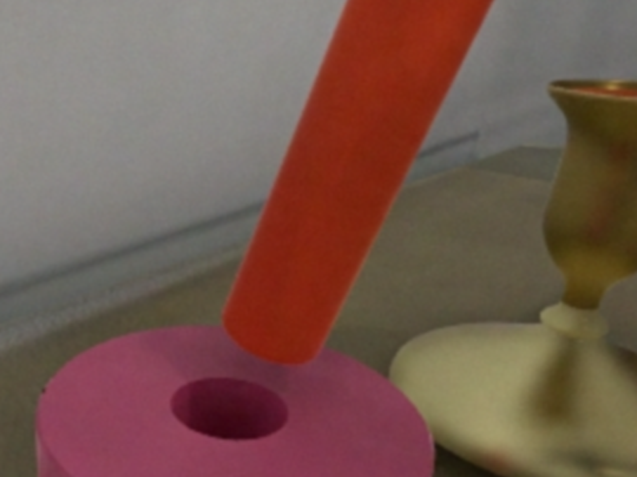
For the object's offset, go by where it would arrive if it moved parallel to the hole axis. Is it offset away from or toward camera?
Away

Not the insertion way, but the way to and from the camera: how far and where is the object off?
5.9 mm too far from the camera

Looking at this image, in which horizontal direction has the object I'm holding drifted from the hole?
To the right.

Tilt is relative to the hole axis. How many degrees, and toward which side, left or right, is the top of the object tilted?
15 degrees, right

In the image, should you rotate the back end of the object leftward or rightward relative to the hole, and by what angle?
Leftward, 15°

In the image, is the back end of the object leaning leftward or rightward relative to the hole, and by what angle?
Rightward, 15°

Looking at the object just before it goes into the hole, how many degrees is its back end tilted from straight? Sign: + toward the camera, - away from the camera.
+4°

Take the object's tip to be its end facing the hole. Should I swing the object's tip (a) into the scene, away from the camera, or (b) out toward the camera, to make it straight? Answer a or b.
b

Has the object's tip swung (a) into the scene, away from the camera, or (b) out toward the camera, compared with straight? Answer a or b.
a
